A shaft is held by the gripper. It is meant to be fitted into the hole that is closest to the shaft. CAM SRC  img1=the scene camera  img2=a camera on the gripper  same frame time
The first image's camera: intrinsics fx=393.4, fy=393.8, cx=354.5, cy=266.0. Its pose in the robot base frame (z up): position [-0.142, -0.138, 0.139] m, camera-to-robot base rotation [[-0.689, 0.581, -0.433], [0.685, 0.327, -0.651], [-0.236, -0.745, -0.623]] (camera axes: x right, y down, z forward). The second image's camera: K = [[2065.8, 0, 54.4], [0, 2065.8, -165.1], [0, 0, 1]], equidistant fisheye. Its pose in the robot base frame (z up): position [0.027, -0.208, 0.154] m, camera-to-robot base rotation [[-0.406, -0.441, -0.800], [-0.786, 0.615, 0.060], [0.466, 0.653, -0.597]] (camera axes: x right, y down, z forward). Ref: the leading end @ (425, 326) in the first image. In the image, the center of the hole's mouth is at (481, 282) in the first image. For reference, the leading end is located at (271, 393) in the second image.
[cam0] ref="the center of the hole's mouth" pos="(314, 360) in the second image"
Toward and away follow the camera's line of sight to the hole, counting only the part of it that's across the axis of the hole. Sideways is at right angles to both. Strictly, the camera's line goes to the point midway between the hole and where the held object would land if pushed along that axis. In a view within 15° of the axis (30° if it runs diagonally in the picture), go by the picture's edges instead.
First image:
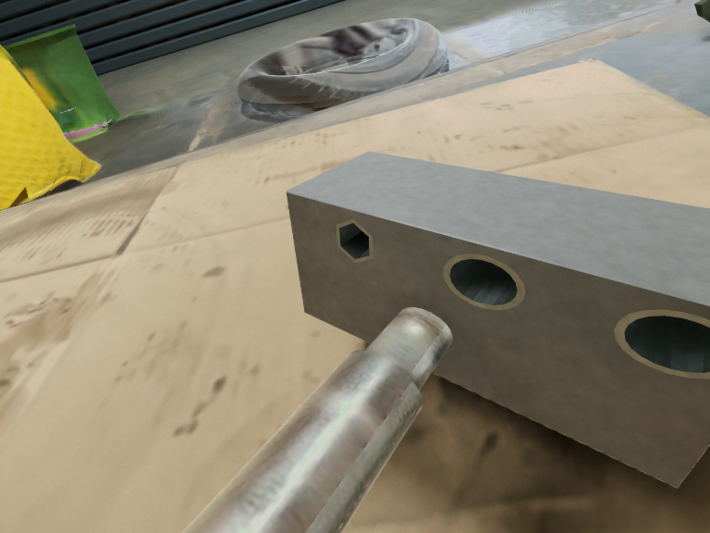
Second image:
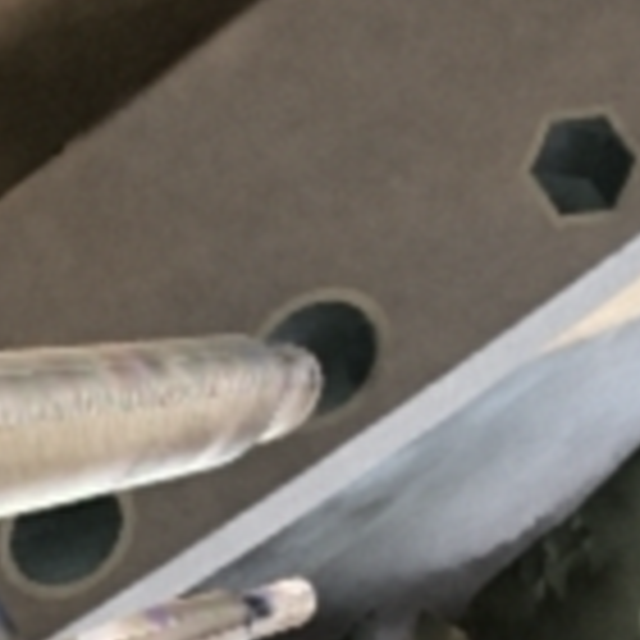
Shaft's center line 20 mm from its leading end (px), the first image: (371, 394)
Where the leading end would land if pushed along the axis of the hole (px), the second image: (347, 377)
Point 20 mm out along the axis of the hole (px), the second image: (255, 370)
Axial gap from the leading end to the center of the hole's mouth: 0.0262 m
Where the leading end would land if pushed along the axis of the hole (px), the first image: (475, 266)
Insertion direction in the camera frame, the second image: [0.44, 0.18, 0.88]
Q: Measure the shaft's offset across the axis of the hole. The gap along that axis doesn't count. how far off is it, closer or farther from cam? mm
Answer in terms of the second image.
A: closer, 3.7 mm
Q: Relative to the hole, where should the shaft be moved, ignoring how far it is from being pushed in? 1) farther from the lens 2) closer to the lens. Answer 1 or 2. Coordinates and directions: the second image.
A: 1
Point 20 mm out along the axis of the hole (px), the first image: (447, 327)
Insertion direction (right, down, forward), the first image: [0.59, -0.47, 0.66]
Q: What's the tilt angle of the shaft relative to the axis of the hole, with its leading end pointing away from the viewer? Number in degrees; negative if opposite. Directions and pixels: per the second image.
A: -1
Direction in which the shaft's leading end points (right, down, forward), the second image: [0.45, 0.18, 0.87]
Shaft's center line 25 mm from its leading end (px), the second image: (177, 409)
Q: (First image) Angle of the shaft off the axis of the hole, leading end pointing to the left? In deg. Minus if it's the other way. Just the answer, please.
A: 1
